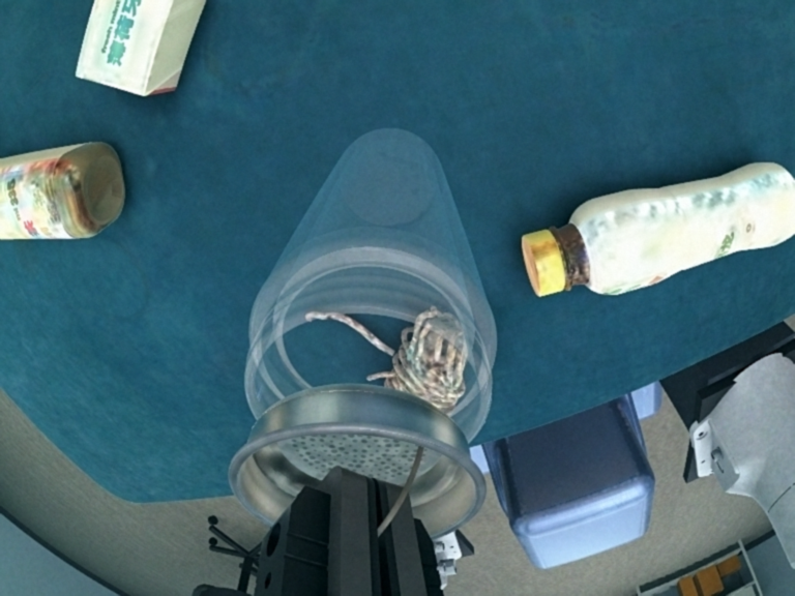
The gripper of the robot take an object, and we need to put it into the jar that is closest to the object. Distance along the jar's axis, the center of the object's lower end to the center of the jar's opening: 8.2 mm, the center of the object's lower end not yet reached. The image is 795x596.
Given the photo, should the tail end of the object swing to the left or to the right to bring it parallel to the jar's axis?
Left
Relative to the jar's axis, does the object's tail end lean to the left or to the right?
Right
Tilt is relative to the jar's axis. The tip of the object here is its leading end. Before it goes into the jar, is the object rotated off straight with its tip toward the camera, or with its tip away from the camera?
It's rotated with its tip toward the camera.
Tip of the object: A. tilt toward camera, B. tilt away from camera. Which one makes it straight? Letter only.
B
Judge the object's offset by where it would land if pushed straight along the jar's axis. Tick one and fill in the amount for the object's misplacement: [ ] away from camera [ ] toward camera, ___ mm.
Away from camera, 3.0 mm
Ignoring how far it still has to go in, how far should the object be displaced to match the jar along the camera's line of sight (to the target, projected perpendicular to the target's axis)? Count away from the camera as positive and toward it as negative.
-3.0 mm
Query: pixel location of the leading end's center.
[359, 445]
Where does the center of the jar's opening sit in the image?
[365, 409]
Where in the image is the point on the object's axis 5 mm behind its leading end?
[358, 463]
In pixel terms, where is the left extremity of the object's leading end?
[264, 435]
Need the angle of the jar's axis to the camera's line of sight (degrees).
47.9°
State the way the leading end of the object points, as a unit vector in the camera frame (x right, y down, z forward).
[-0.01, -0.56, 0.83]
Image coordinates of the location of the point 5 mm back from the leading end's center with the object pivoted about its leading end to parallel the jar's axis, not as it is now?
[357, 463]
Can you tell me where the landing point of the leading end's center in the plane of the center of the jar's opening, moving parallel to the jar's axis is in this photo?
[362, 418]
